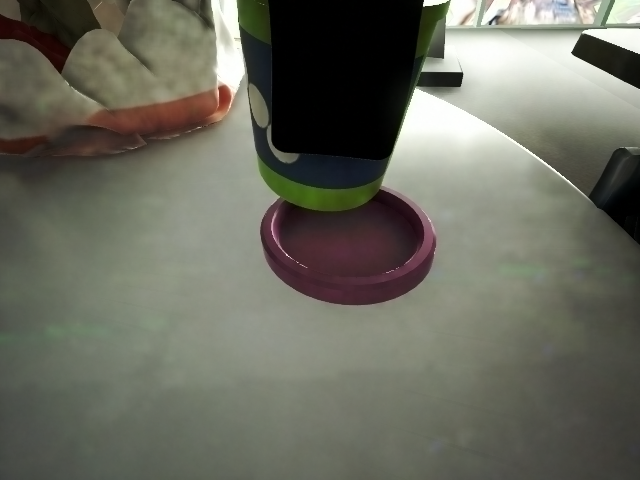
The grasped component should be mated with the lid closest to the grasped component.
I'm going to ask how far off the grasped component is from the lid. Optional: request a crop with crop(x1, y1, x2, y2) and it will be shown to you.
crop(200, 80, 520, 400)
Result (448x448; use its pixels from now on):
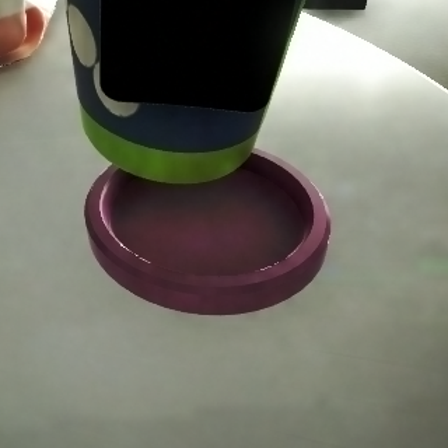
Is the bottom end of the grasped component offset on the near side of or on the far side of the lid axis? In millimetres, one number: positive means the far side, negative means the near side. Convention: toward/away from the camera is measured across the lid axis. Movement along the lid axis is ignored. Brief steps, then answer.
Bottom at [168, 126], lid at [205, 198]
Gap along the axis ≈ 9.6 mm
Pushed straight in, it lands at [169, 165]
Its miss has a component of 32.8 px to the far side
Scale that way ≈ 2.66 px/mm
Offset = 32.8 / 2.66 = 12.3 mm
Final answer: 12.3
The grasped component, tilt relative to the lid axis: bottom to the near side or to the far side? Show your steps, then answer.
If it were straight, the grasped component would be seen about 62° from end-on
It's seen about 56° from end-on
Its tail end leans 62 - 56 = 6° to the near side, so its bottom points to the far side
Final answer: far side
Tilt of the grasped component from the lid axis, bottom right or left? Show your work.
Bottom at [168, 126]
10 mm back along its center line: [173, 83]
If it were straight, that would be at [167, 80]
The difference has a component of 6.3 px right
At about 5.14 px/mm, that's 6.3 / 5.14 = 1.2 mm
Its tail end leans asin(1.2 / 10) = 7° that way, so its bottom points left
Final answer: left
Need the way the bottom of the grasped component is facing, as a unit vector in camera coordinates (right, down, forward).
[-0.10, 0.70, 0.71]
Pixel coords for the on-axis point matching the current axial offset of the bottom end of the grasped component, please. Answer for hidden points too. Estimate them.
[206, 157]
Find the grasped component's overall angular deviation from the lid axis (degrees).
10°
